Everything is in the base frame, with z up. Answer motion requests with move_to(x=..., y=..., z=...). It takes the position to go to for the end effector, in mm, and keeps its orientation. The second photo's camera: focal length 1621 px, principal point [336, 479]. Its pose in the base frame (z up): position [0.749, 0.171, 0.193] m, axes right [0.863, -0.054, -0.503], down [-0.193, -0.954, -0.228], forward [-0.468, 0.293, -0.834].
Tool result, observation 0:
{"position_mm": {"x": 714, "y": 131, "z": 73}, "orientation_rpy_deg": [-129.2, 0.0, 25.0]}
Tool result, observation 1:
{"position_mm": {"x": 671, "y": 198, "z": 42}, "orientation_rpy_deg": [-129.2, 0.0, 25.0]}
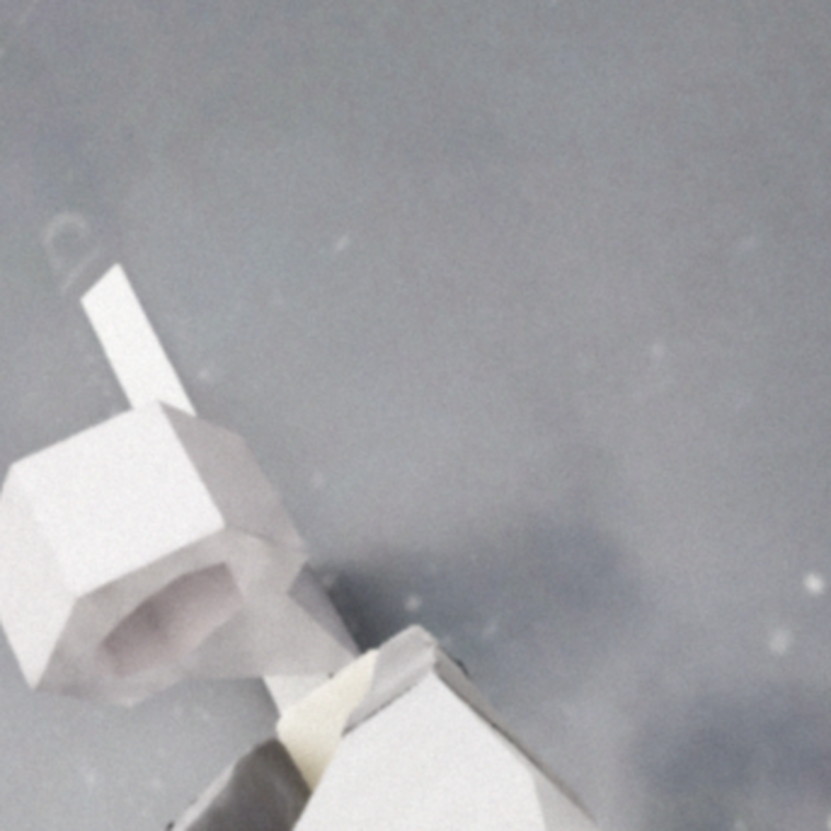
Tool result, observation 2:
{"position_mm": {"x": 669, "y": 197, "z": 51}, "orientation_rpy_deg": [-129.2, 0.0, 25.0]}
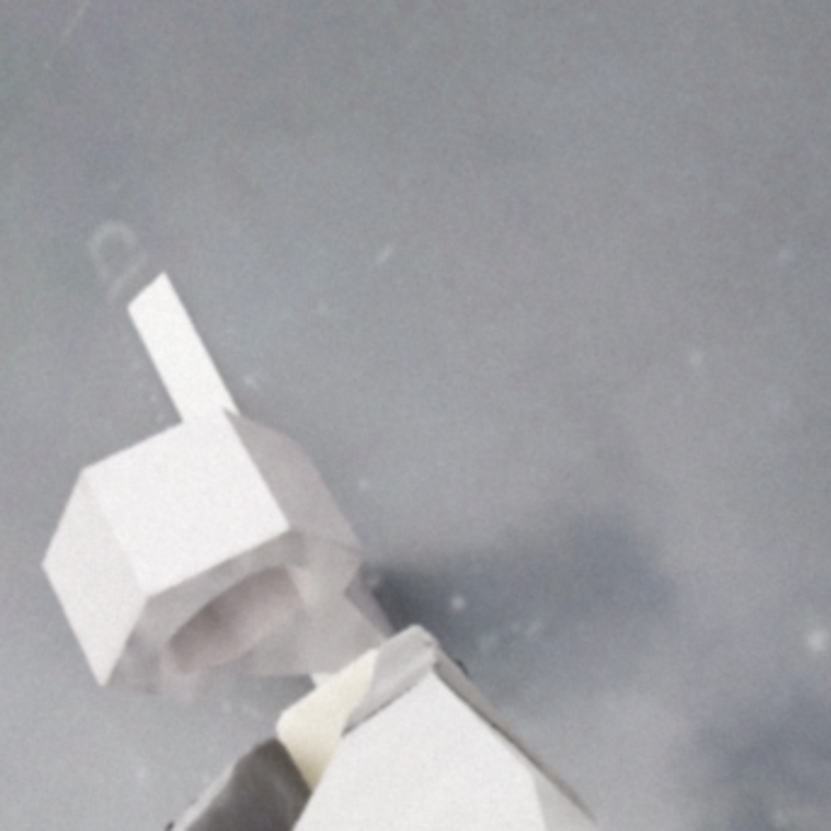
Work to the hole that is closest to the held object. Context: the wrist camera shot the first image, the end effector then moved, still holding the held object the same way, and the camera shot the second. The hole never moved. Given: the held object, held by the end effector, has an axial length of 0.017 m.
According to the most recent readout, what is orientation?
[-129.2, 0.0, 25.0]
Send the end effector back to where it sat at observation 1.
move_to(x=671, y=198, z=42)
